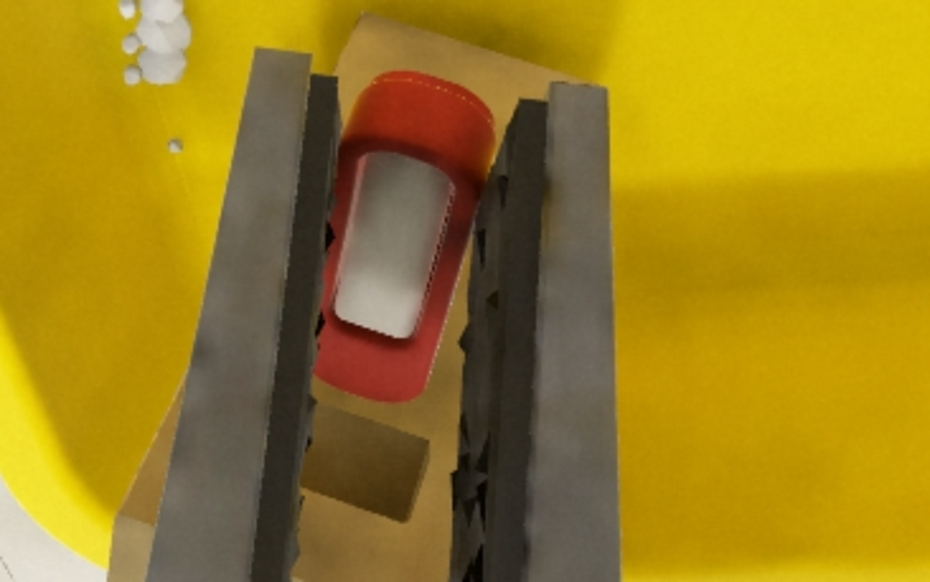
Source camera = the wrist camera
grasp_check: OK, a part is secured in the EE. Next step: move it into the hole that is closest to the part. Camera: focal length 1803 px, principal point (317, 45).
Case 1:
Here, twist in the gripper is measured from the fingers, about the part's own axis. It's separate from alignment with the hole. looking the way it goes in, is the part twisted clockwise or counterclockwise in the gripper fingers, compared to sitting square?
clockwise
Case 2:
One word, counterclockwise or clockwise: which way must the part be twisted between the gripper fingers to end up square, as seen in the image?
counterclockwise
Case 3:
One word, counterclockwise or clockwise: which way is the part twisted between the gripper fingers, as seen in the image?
clockwise
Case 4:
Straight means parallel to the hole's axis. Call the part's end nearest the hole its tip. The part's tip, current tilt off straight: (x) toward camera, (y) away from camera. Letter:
y
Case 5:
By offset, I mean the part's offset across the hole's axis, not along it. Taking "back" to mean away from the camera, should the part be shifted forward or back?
forward
